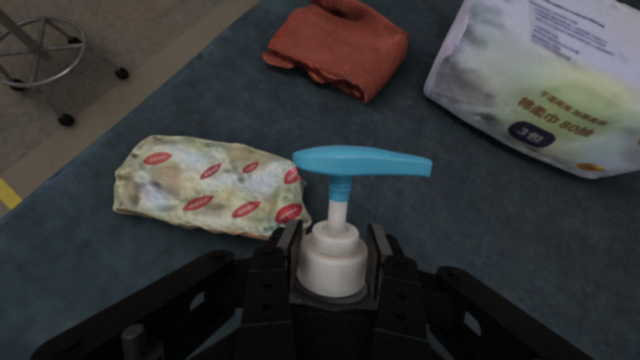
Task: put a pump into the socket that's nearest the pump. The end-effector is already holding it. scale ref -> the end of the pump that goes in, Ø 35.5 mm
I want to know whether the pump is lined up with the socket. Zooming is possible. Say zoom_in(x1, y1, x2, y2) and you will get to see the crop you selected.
zoom_in(190, 110, 440, 360)
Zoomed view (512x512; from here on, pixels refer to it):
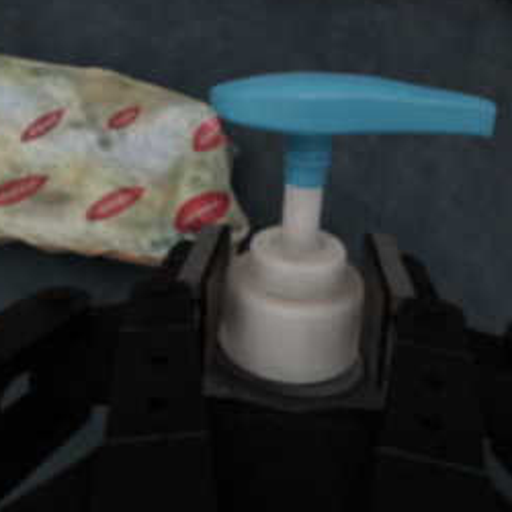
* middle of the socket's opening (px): (283, 343)
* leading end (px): (289, 338)
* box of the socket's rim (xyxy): [217, 309, 348, 386]
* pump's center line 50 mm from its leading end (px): (307, 154)
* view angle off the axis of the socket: 60°
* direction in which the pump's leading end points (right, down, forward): [-0.08, 0.96, 0.26]
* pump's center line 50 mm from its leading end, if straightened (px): (332, 154)
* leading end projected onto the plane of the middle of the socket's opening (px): (284, 356)
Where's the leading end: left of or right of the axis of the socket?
right
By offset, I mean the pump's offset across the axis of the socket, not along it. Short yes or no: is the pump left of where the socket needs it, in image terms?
No
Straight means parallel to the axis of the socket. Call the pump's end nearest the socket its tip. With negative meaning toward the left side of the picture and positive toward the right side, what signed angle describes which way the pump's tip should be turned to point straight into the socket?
-7°
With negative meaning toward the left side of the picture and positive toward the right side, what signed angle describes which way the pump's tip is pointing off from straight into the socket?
+7°
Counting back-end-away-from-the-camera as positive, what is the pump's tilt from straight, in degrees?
-5 degrees
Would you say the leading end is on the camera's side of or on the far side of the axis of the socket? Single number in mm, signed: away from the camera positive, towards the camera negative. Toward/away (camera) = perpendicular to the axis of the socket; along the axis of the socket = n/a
-6
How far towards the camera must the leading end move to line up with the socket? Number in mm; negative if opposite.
-6
